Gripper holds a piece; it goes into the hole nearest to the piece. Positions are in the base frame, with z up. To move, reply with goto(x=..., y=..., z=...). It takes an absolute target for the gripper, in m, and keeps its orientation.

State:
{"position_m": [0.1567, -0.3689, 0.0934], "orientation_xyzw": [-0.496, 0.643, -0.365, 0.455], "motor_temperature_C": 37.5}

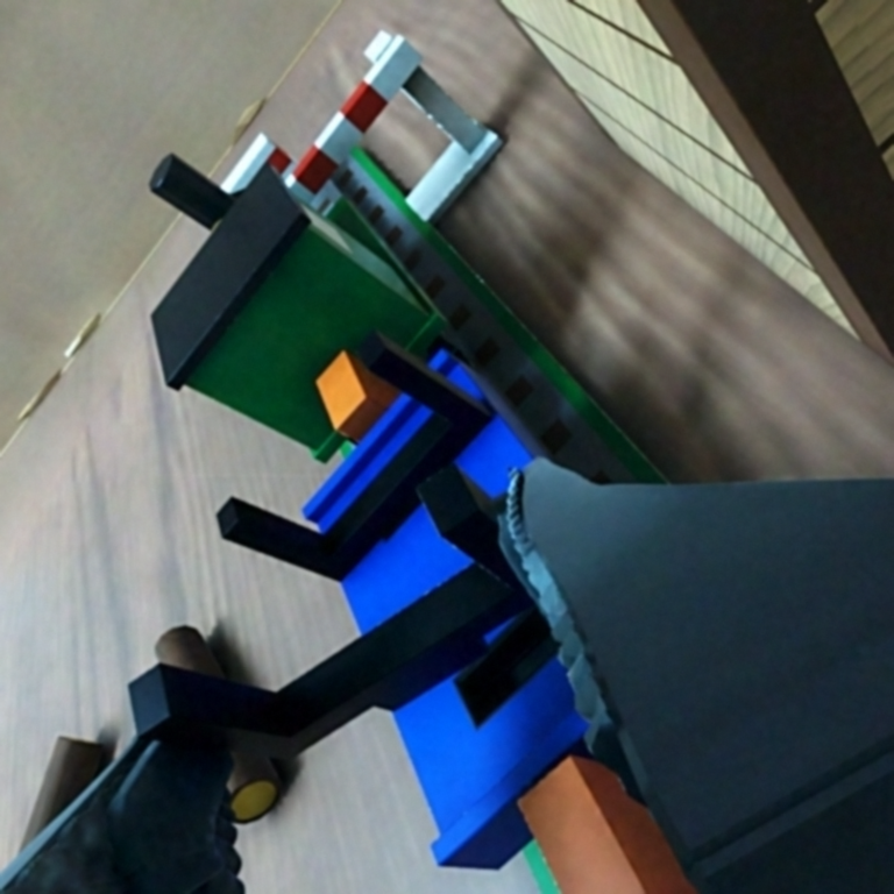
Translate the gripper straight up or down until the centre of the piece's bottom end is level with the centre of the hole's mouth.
goto(x=0.1567, y=-0.3689, z=0.0768)
